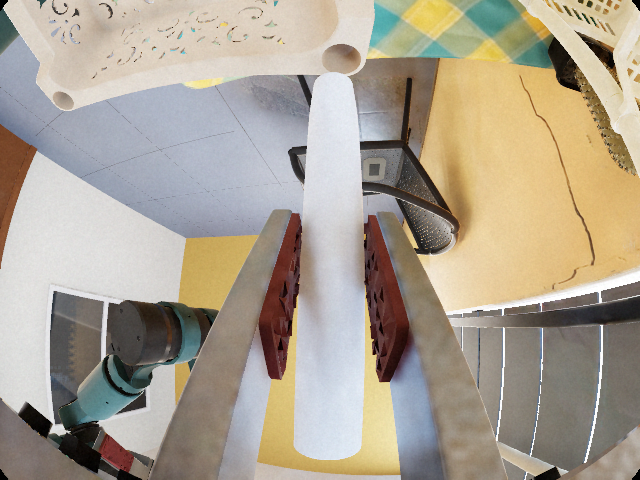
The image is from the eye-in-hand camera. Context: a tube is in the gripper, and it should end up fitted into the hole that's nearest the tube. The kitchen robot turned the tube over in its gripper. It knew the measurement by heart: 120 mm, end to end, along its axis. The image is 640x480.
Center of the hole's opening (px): (341, 59)
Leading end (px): (333, 86)
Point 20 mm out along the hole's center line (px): (342, 89)
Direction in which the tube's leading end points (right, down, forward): [0.03, -0.95, 0.30]
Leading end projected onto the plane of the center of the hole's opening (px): (333, 66)
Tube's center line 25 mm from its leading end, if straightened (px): (333, 133)

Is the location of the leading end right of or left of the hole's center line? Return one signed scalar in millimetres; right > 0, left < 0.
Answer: -3.5

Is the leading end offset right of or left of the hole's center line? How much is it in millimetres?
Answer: 3.5 mm left

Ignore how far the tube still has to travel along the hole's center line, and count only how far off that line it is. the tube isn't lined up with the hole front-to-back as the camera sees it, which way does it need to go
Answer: forward, toward the camera

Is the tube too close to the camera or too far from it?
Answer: Too far

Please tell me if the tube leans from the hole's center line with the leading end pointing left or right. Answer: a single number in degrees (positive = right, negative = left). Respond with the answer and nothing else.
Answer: 0

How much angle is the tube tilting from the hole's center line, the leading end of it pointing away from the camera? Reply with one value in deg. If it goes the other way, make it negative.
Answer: 0
